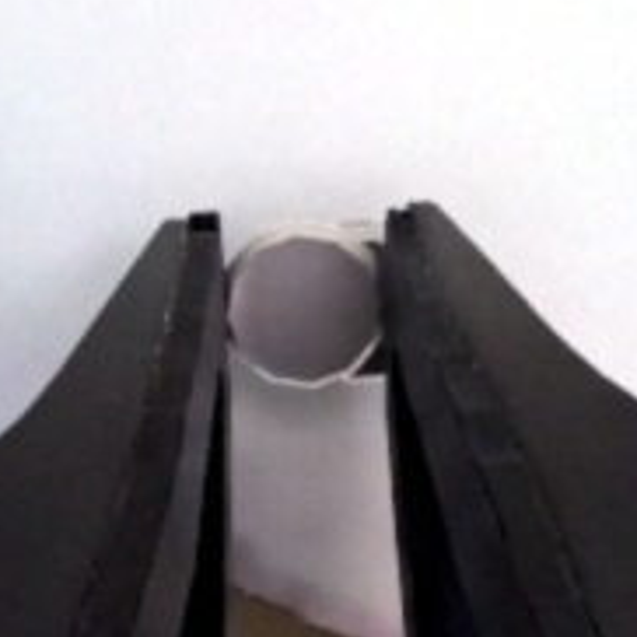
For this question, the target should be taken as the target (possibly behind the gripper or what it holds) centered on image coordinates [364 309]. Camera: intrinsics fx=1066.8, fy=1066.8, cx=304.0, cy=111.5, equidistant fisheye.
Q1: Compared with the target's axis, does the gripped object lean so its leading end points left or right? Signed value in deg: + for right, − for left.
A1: -1

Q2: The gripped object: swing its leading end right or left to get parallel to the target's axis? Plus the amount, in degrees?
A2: right, 1°

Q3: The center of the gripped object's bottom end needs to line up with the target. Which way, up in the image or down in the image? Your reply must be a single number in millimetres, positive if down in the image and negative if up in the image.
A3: 2

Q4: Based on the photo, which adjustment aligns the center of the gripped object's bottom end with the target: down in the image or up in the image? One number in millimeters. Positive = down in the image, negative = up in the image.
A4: 2

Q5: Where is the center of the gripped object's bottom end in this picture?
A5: (303, 299)

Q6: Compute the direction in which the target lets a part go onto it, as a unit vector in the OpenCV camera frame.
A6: [0.00, -0.01, 1.00]

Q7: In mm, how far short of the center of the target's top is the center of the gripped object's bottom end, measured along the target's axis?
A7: Can't tell exactly when looking along the axis: roughly 0 to 8 mm. A side view would help.

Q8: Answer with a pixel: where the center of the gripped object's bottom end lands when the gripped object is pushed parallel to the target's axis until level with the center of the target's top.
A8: (303, 293)
